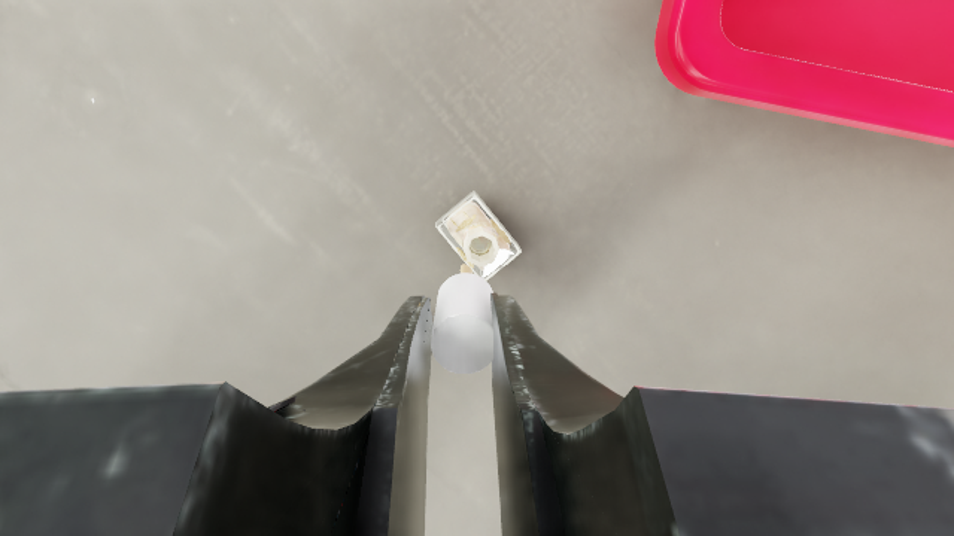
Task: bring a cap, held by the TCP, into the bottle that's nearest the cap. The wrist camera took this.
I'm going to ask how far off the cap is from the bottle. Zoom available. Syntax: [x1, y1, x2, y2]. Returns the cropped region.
[390, 210, 540, 360]
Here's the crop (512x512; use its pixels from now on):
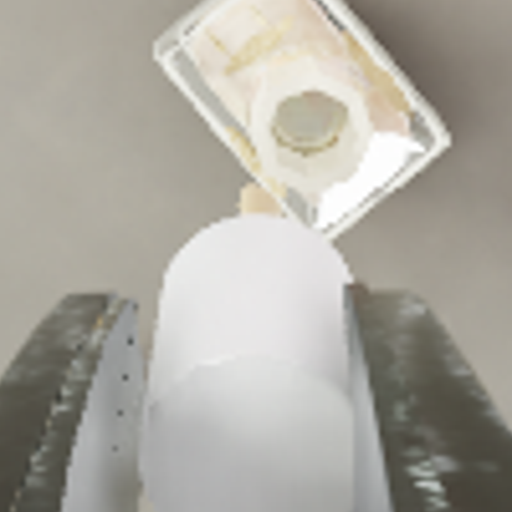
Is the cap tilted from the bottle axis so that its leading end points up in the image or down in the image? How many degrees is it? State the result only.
Up, 9°
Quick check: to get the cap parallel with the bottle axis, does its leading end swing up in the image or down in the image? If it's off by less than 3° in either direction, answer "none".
Down
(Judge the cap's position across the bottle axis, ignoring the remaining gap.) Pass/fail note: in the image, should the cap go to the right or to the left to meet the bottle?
To the right
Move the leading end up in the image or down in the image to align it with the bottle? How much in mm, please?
Up, 6 mm
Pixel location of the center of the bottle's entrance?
(311, 133)
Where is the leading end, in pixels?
(262, 197)
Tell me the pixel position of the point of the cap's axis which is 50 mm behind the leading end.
(254, 428)
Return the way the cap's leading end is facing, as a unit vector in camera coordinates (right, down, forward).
[-0.01, -0.31, 0.95]
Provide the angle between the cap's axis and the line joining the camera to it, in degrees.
18°
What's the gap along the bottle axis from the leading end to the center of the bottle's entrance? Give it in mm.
Unclear from nearly end-on: probably 0 to 13 mm. A look from the side would help.
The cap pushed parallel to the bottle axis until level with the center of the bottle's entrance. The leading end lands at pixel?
(261, 195)
